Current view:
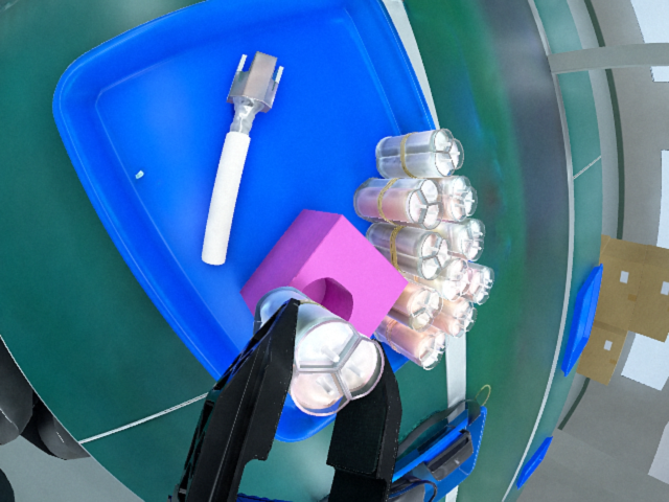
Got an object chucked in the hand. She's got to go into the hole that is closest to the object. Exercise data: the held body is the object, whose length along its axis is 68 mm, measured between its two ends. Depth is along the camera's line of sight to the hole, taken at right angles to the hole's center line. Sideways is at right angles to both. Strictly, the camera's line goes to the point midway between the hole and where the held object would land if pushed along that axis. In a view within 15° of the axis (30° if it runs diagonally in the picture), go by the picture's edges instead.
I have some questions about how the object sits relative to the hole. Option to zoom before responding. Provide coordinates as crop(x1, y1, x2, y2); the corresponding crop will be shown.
crop(170, 200, 430, 460)
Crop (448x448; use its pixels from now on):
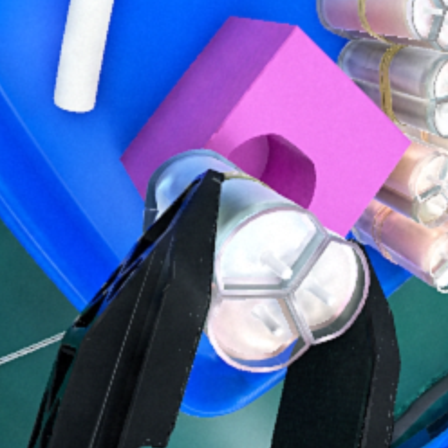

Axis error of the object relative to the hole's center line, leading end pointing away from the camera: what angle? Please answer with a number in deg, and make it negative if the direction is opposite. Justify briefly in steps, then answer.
If it were straight, the object would be seen about 31° from end-on
It's seen about 21° from end-on
Its back end leans 31 - 21 = 10° towards the camera, so its leading end points away from the camera
Answer: 10

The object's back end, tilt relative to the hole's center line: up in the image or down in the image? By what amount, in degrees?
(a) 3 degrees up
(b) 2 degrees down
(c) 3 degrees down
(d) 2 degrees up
a

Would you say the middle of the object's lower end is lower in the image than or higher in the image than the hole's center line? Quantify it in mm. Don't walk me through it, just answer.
19.4 mm lower

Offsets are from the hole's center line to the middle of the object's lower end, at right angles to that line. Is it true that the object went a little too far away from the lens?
No

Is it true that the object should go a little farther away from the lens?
Yes
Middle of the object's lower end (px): (201, 212)
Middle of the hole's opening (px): (265, 189)
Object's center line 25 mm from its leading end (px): (226, 236)
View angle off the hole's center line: 34 degrees
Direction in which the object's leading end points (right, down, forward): [-0.40, -0.02, 0.92]
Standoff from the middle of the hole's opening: 9.4 mm
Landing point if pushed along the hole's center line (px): (191, 200)
